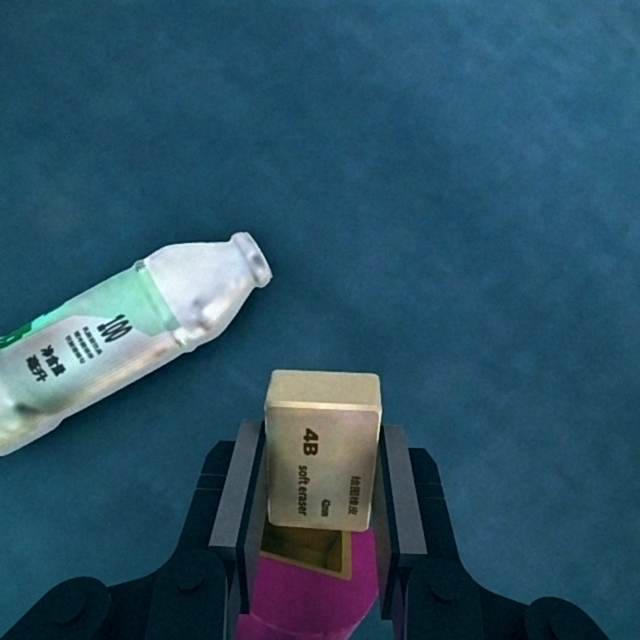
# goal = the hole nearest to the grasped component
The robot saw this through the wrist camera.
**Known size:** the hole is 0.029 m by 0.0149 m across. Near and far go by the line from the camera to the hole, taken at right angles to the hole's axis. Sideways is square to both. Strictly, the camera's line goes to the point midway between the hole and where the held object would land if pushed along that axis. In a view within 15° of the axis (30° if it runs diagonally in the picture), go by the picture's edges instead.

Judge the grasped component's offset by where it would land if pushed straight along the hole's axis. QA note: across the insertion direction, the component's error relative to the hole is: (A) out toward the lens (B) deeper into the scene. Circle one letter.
A
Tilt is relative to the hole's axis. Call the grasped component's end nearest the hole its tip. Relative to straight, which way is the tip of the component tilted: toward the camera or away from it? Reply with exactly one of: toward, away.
away
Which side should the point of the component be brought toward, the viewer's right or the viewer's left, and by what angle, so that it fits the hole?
The viewer's left, 18°
